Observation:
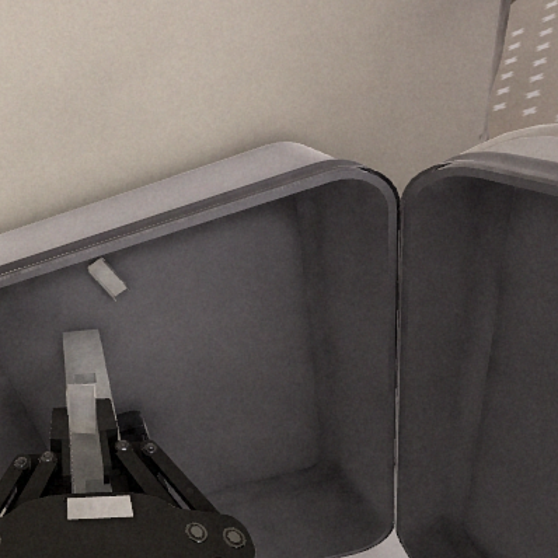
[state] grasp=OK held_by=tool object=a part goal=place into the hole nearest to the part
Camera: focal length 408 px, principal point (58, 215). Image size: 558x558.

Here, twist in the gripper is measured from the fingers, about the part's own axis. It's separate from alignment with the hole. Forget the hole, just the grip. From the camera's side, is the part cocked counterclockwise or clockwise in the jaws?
clockwise
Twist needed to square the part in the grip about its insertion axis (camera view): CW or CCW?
CCW
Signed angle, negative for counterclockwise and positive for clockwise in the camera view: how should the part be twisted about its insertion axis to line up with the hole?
-10°
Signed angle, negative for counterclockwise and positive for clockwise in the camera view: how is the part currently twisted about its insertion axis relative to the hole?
10°
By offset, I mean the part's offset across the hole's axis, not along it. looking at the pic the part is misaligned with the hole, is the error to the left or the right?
to the left
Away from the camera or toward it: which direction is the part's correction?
Toward the camera.
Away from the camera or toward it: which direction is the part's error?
Away from the camera.
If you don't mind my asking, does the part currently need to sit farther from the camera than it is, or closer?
closer
